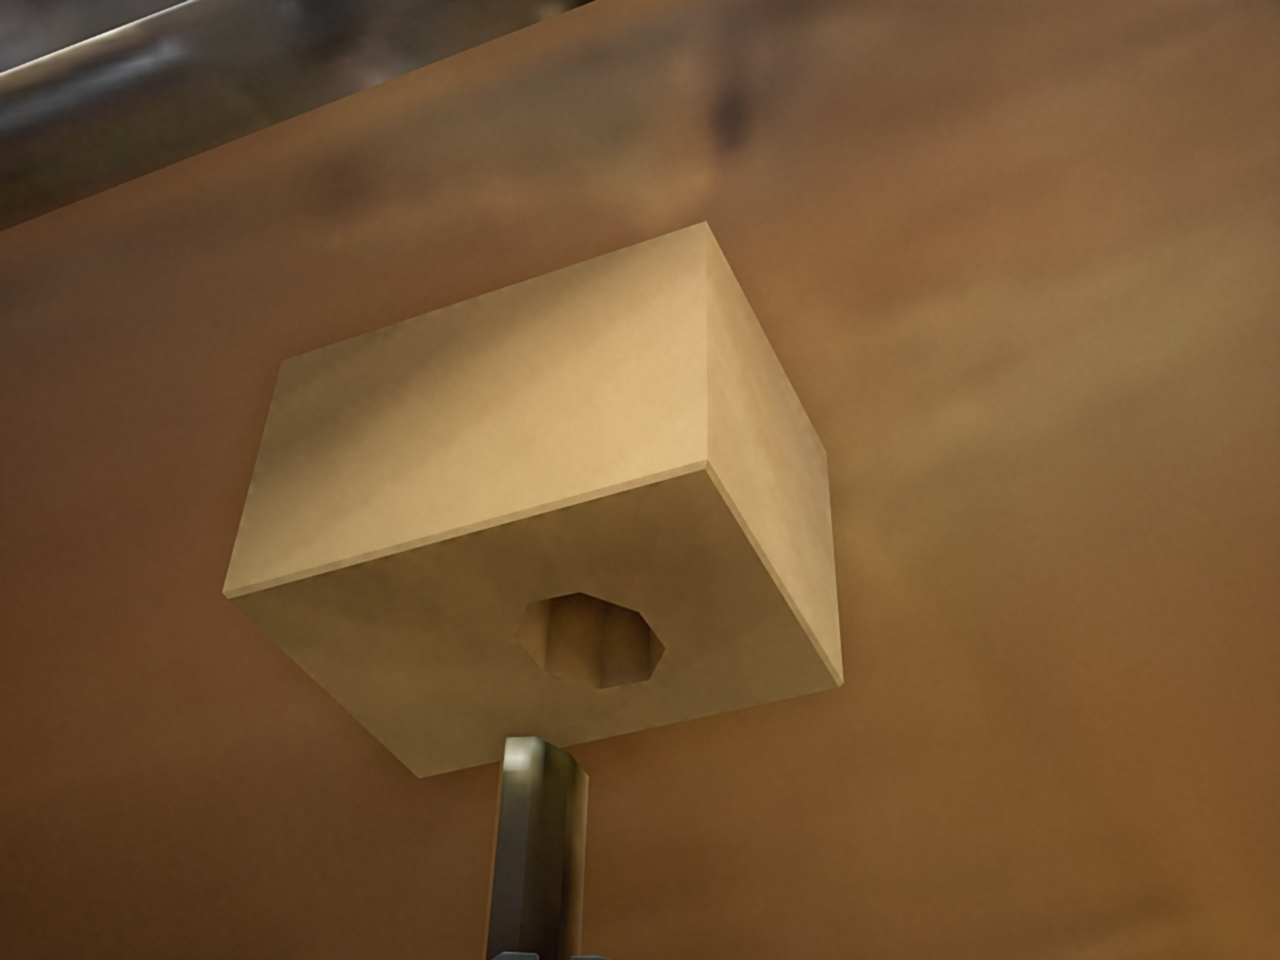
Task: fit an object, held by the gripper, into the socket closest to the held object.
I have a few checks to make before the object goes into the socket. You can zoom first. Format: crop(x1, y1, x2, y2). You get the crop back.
crop(330, 440, 850, 960)
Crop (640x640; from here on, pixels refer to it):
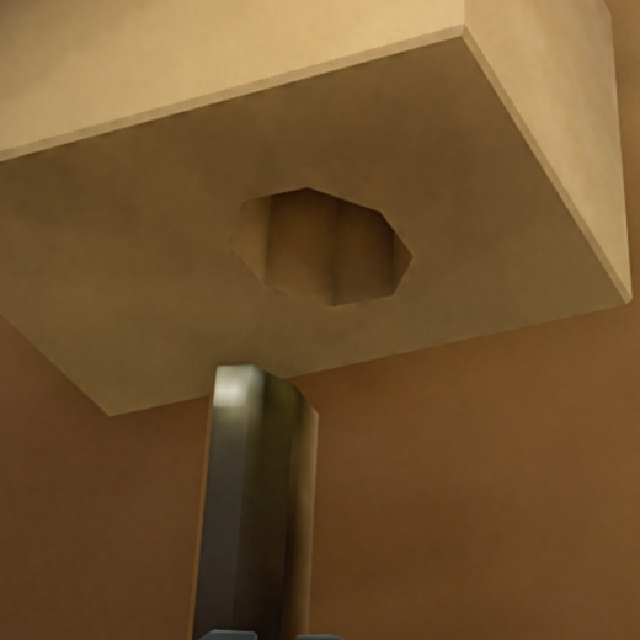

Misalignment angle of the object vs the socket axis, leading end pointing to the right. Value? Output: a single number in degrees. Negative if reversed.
0

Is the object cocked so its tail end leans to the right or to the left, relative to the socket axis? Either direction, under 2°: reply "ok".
ok

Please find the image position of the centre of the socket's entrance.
[320, 249]

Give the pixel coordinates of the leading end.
[265, 393]

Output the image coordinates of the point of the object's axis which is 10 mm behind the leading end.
[255, 525]

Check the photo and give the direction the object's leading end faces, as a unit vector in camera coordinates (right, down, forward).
[0.02, -0.74, 0.68]

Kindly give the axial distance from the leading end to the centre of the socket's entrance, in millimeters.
12.3 mm

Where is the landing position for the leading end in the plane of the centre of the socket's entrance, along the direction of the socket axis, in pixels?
[276, 246]
